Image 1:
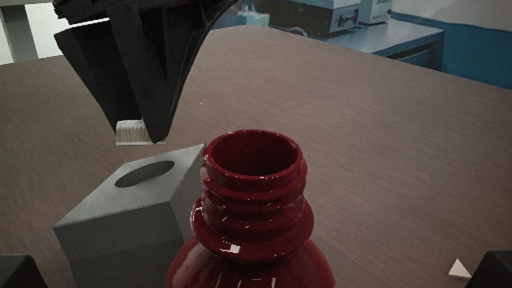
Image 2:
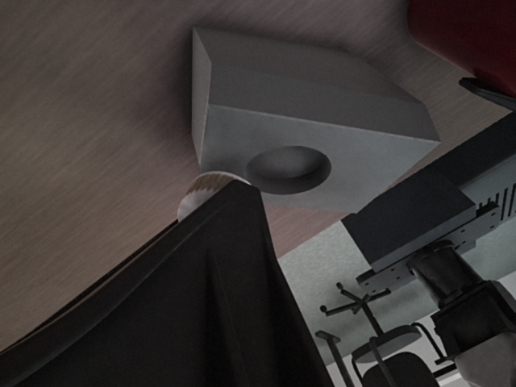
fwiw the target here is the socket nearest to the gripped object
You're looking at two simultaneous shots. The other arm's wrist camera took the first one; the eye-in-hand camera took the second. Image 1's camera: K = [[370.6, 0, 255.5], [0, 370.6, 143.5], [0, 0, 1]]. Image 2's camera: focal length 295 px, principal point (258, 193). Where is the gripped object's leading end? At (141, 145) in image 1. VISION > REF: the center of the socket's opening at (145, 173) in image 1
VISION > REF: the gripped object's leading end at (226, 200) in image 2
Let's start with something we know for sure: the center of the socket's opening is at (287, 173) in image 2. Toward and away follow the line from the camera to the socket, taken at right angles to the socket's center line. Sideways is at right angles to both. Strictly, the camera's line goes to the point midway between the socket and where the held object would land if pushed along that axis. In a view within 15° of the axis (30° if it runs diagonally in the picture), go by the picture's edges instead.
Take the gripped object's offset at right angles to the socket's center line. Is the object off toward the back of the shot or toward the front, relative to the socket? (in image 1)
Toward the back

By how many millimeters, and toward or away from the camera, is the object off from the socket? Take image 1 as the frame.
24.8 mm away from the camera.

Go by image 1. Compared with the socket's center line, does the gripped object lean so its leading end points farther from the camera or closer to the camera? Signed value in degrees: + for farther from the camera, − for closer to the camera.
-11.5

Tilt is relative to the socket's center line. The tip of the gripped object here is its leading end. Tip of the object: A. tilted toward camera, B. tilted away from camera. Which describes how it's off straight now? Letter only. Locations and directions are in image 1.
A

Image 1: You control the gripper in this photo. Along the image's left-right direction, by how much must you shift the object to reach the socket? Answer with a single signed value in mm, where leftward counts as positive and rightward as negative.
+3.9 mm

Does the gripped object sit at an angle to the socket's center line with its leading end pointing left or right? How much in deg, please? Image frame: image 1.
Left, 19.1 deg

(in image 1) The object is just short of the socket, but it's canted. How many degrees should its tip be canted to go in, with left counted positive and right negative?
-19.1°

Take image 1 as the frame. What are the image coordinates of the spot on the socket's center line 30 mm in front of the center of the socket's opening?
(126, 125)

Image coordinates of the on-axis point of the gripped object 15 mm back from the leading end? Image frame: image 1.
(141, 121)

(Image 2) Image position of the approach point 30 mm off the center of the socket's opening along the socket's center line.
(293, 241)

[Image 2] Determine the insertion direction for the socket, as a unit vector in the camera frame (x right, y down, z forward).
[-0.02, -0.87, 0.50]

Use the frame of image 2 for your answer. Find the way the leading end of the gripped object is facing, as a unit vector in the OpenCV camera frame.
[0.23, -0.67, 0.71]

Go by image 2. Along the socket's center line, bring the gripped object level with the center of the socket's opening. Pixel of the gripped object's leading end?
(227, 176)

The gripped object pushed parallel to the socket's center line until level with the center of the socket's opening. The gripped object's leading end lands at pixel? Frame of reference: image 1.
(147, 161)
